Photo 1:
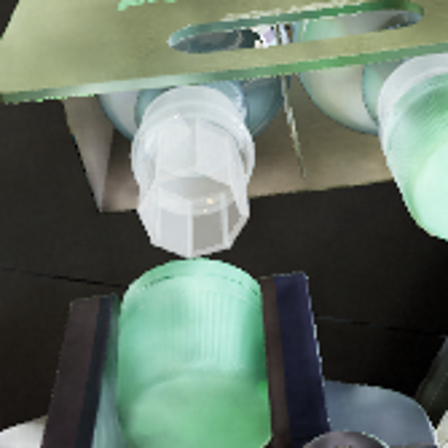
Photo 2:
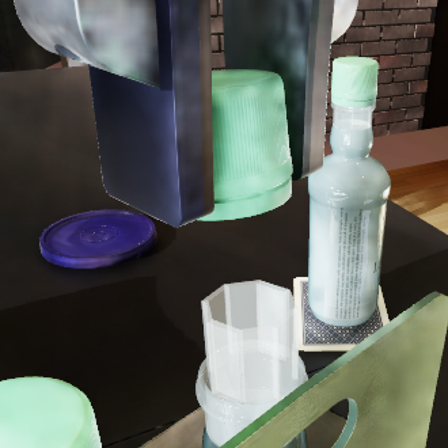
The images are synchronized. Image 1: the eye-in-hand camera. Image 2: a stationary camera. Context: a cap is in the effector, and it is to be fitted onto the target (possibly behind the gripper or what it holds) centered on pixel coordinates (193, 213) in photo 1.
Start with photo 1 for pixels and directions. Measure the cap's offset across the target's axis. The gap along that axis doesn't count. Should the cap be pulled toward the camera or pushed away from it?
pulled
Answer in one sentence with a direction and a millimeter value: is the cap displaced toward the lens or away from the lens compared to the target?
It is displaced 6 mm away from the lens.
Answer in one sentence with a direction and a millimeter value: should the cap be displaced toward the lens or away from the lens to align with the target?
It should be displaced 6 mm toward the lens.
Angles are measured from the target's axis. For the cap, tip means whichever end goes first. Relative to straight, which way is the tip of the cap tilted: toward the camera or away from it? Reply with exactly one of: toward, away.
toward
